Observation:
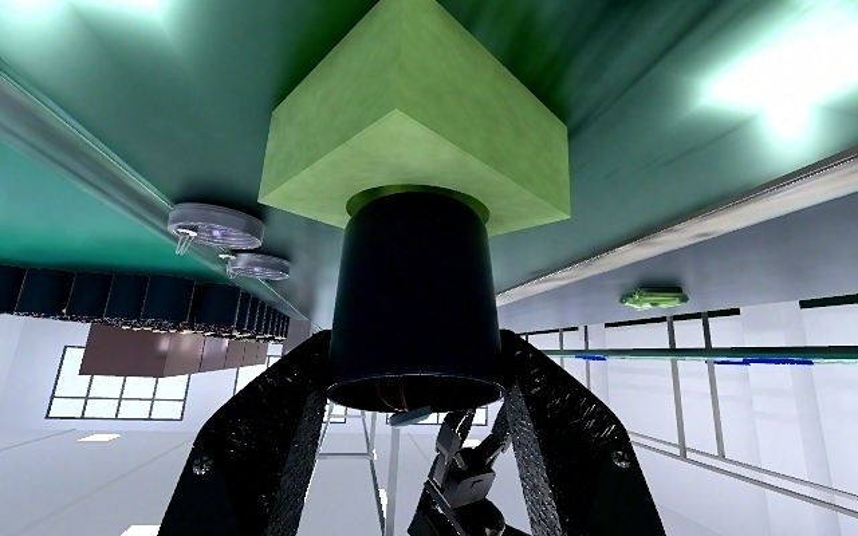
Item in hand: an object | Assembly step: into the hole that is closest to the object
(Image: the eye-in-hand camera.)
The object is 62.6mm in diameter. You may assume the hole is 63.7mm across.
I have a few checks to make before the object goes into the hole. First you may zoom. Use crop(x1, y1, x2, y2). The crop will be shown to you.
crop(240, 80, 590, 430)
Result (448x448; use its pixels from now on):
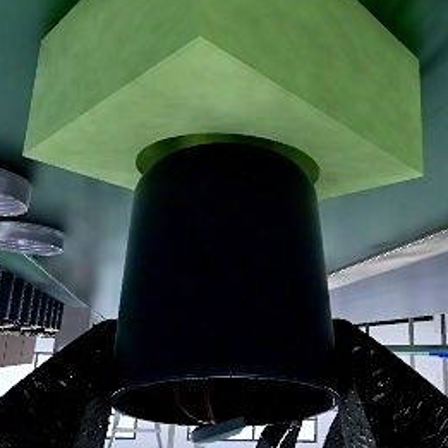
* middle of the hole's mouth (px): (228, 173)
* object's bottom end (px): (225, 201)
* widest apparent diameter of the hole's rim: 185 px
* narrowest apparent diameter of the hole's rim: 68 px
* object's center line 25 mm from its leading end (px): (225, 265)
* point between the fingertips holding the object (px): (225, 310)
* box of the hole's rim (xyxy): [135, 132, 320, 202]
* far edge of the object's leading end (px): (224, 246)
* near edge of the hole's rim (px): (230, 133)
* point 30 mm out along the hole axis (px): (223, 257)
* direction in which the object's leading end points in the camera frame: [-0.02, -0.86, 0.52]
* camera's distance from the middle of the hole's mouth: 17.0 cm
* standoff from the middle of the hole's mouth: 10.2 mm
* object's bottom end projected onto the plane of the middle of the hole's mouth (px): (227, 174)
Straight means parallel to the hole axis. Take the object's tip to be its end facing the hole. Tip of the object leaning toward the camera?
No
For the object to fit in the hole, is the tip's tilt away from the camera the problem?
Yes
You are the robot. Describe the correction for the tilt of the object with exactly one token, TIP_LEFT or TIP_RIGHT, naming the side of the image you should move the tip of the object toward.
TIP_RIGHT
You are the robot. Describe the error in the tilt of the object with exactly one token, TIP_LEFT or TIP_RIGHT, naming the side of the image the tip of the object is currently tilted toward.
TIP_LEFT
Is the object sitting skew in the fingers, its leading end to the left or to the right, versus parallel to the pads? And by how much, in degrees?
0 degrees
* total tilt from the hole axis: 18 degrees
